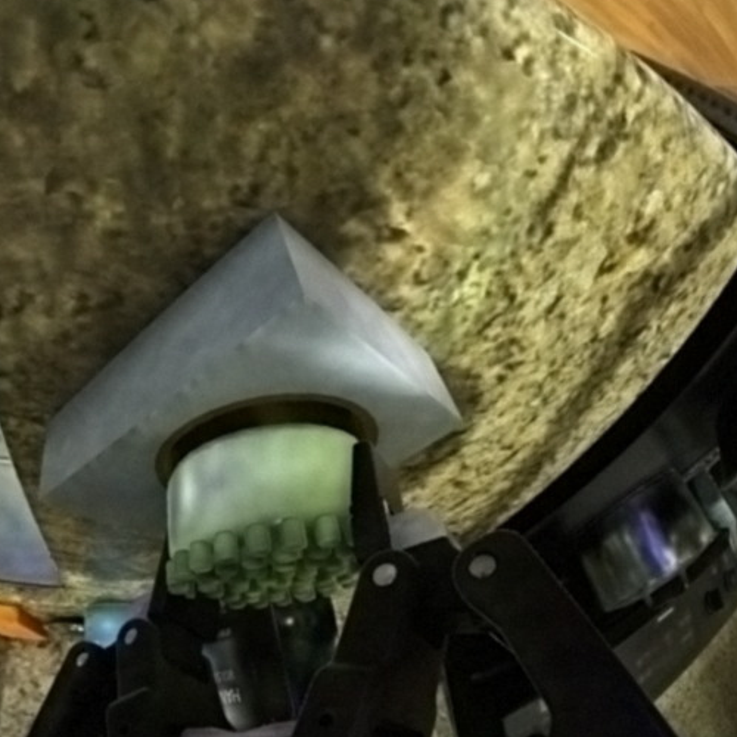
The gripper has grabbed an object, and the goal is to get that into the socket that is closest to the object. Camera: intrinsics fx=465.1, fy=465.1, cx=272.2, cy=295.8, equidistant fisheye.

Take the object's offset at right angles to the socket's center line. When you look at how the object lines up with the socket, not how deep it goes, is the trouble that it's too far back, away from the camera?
Yes

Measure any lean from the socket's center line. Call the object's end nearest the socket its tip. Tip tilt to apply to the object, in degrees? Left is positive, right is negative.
+2°

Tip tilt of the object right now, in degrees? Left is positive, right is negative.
-2°

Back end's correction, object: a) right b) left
a
